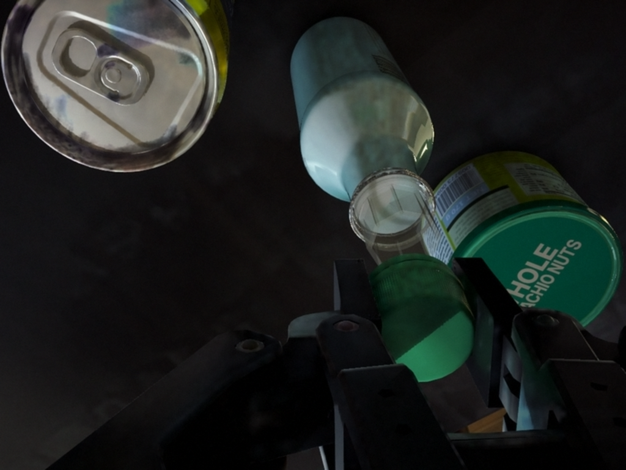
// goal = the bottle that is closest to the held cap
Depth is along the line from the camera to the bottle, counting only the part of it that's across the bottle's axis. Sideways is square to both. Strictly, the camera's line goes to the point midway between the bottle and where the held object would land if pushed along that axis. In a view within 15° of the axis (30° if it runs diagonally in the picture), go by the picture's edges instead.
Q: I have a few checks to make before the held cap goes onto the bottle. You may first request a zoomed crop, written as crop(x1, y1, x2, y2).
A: crop(280, 140, 520, 380)
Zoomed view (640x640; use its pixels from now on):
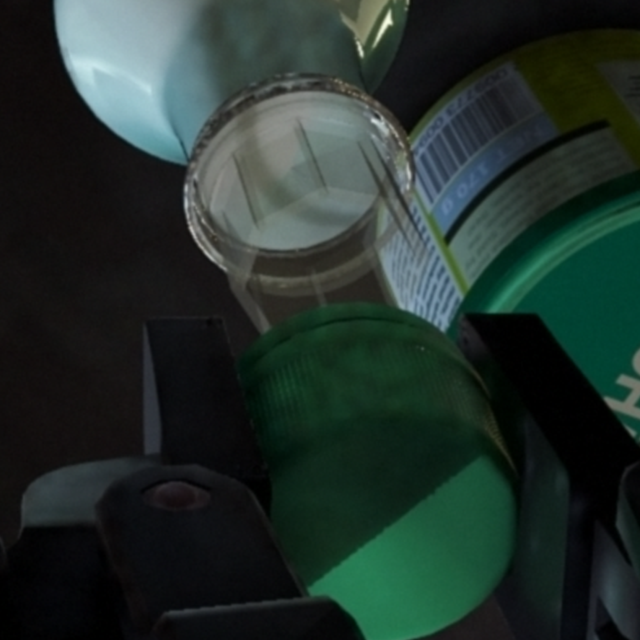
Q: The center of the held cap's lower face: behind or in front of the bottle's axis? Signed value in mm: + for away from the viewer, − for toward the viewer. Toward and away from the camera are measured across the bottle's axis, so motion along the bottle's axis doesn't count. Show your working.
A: Leading end at (346, 416), bottle at (331, 272)
Gap along the axis ≈ 20.6 mm
Pushed straight on, it lands at (305, 297)
Its miss has a component of 14.9 px away from the viewer
Scale that way ≈ 7.91 px/mm
Offset = 14.9 / 7.91 = 1.9 mm
So: 1.9
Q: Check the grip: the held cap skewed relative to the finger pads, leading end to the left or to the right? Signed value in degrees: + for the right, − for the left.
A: 0
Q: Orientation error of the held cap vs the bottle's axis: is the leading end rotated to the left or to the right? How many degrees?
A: right, 1°
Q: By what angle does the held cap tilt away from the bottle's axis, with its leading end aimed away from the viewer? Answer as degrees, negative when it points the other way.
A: 6
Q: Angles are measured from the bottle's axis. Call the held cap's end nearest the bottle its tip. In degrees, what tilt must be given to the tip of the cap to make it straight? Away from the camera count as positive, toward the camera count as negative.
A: -6°
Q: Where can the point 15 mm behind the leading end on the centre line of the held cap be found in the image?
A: (374, 508)
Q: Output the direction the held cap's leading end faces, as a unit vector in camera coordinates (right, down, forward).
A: [-0.03, -0.45, 0.89]
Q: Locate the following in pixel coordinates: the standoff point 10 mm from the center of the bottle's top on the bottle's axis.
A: (351, 327)
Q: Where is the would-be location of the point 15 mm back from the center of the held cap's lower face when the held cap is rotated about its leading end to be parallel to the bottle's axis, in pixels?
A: (381, 520)
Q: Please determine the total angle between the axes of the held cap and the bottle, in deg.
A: 6°
